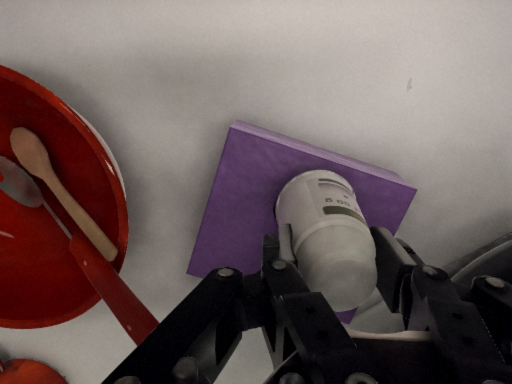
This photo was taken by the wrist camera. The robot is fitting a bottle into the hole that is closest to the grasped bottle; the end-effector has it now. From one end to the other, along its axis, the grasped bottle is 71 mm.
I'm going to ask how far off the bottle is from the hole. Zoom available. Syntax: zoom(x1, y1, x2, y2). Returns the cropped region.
zoom(250, 90, 460, 300)
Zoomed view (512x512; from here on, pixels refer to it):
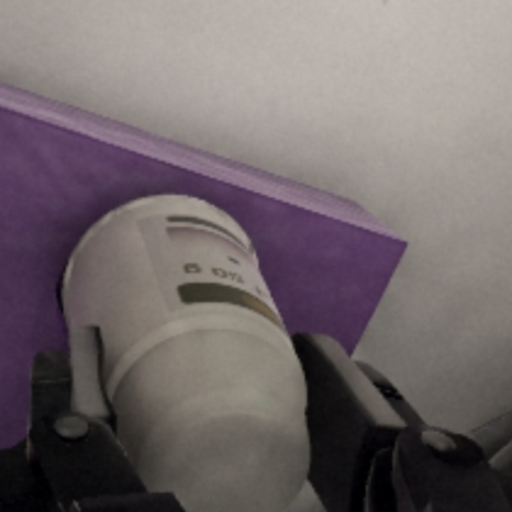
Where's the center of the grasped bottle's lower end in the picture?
(159, 288)
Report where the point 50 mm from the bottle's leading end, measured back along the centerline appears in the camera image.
(198, 404)
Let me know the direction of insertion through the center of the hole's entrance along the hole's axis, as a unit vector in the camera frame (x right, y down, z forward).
[0.06, -0.31, 0.95]
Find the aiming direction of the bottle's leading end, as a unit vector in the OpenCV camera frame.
[0.02, -0.37, 0.93]
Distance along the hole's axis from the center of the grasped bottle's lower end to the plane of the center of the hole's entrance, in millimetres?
4.4 mm
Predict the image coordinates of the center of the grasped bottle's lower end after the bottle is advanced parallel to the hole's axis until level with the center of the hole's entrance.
(157, 281)
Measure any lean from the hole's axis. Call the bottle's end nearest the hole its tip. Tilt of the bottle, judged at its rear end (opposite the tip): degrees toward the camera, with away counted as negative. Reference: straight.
-4°
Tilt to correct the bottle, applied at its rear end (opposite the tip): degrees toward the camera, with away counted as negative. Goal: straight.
4°
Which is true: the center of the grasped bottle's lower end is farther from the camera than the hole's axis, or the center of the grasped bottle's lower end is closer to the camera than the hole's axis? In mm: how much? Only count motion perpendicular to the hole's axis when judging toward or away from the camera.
closer, 6.3 mm
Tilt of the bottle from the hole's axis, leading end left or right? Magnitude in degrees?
left, 1 degree
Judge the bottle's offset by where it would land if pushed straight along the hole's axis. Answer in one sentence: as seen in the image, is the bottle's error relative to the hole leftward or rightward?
Its error is rightward.
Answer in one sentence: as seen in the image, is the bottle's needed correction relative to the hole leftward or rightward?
Its needed correction is leftward.
